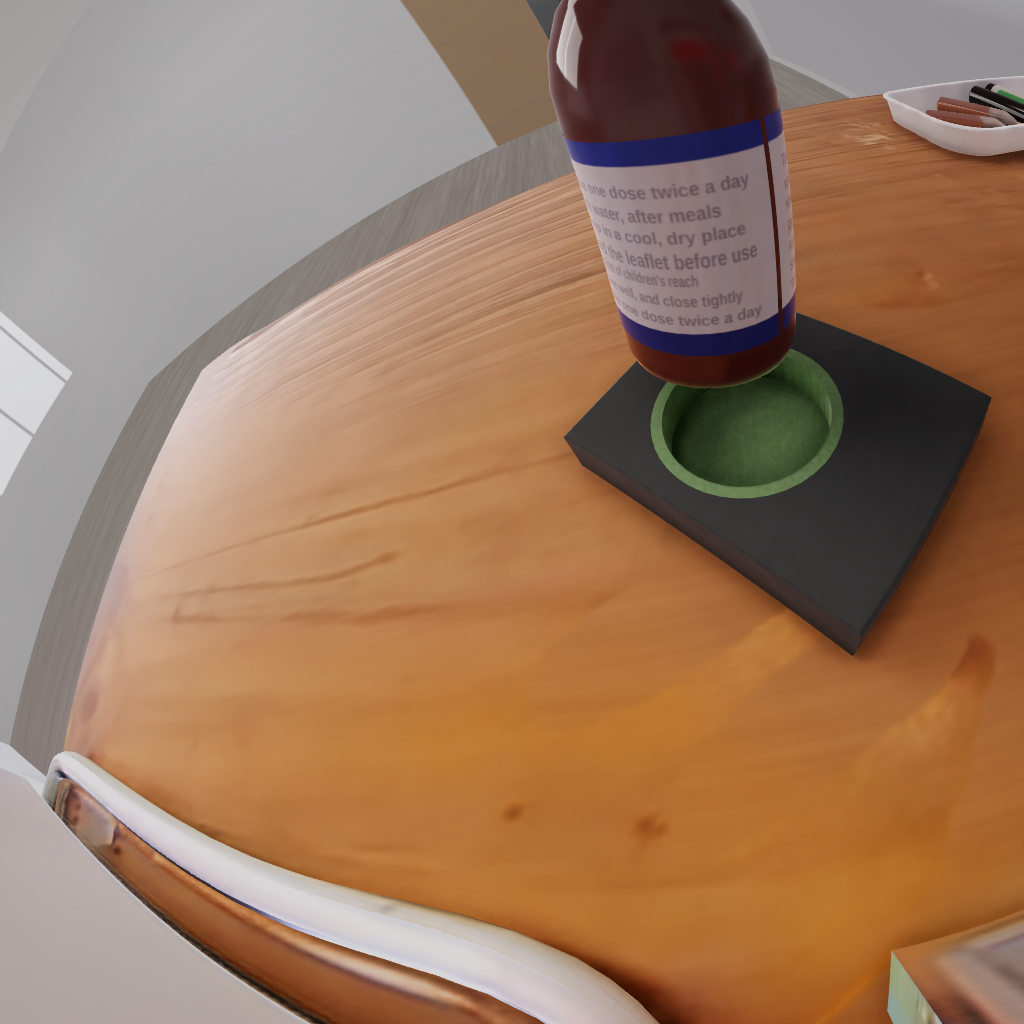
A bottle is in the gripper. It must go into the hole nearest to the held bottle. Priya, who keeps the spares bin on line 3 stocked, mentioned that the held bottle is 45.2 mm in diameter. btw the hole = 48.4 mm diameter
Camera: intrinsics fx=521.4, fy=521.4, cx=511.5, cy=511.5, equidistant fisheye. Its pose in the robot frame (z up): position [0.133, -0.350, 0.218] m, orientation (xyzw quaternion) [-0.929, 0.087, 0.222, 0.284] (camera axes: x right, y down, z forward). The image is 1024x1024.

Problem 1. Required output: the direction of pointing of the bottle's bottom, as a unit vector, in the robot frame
[-0.13, -0.06, -0.99]
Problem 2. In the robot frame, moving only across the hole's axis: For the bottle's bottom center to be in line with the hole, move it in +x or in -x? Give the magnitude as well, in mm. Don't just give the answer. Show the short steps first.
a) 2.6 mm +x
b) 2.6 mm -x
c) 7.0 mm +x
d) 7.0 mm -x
Move right ≈ 4.4 mm, along [0.99, -0.15, 0.00]
Move away from the camera ≈ -11.5 mm, along [0.15, 0.99, 0.00]
x: 4.4 × 0.99 + -11.5 × 0.15 = 2.6 mm
=> a
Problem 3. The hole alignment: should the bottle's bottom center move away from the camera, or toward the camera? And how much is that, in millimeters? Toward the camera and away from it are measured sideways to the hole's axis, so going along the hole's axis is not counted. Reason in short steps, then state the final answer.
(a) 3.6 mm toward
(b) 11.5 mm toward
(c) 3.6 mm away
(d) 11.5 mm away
Bottom at (711, 338), hole at (745, 411)
Gap along the axis ≈ 18.3 mm
Pushed straight in, it lands at (723, 384)
Its miss has a component of 30.5 px away from the camera
Scale that way ≈ 2.65 px/mm
Offset = 30.5 / 2.65 = 11.5 mm
=> b
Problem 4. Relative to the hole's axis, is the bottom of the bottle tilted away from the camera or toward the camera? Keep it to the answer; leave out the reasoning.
toward
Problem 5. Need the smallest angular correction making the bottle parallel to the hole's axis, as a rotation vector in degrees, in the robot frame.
[4, -7, 0]
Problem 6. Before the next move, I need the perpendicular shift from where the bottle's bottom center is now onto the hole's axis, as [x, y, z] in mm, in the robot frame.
[2.6, -12.0, 0.0]
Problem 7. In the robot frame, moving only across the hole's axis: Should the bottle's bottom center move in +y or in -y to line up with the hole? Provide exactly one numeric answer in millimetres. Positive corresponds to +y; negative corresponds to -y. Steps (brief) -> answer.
Move right ≈ 4.4 mm, along [0.99, -0.15, 0.00]
Move away from the camera ≈ -11.5 mm, along [0.15, 0.99, 0.00]
y: 4.4 × -0.15 + -11.5 × 0.99 = -12.0 mm
=> -12.0
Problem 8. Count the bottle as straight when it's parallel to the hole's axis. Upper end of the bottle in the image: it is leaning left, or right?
right
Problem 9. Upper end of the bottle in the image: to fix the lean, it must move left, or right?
left
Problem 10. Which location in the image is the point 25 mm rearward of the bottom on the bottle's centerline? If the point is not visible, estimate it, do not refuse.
(699, 255)
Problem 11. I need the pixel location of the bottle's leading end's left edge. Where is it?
(633, 349)
